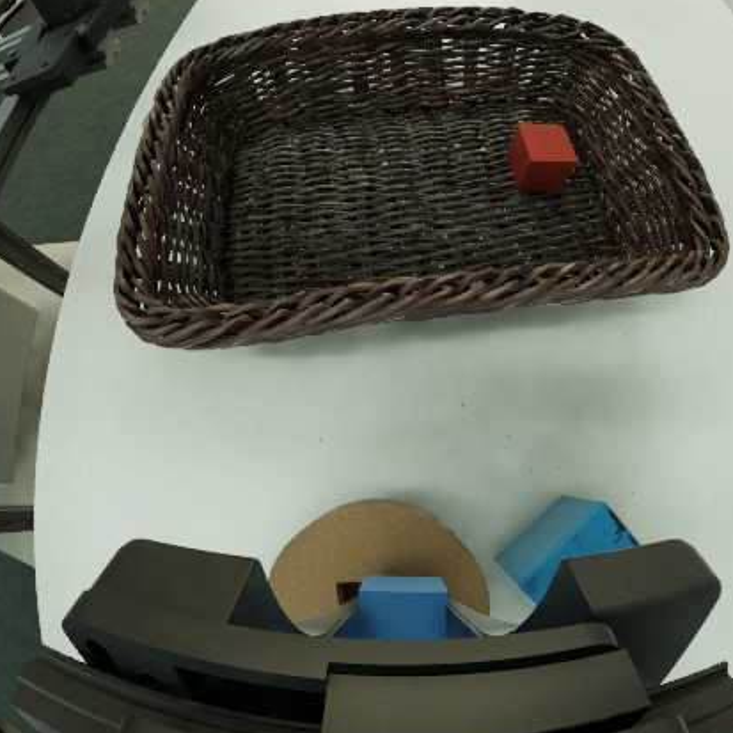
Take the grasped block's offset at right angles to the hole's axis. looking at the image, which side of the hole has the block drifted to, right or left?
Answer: right
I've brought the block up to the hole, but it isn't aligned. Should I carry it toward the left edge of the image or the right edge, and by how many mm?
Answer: The left edge, 10 mm
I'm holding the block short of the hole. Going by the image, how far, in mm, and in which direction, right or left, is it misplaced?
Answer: 10 mm, right
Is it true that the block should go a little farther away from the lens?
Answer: Yes
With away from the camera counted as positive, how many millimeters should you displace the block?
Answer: 7 mm
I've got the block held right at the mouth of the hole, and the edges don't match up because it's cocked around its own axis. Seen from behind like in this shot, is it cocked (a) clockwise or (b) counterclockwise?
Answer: a
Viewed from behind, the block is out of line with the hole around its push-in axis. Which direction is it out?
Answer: Clockwise
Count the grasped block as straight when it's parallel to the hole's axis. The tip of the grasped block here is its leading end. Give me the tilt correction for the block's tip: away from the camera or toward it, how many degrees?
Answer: Toward the camera, 5°
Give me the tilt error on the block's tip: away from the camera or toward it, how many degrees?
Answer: Away from the camera, 5°
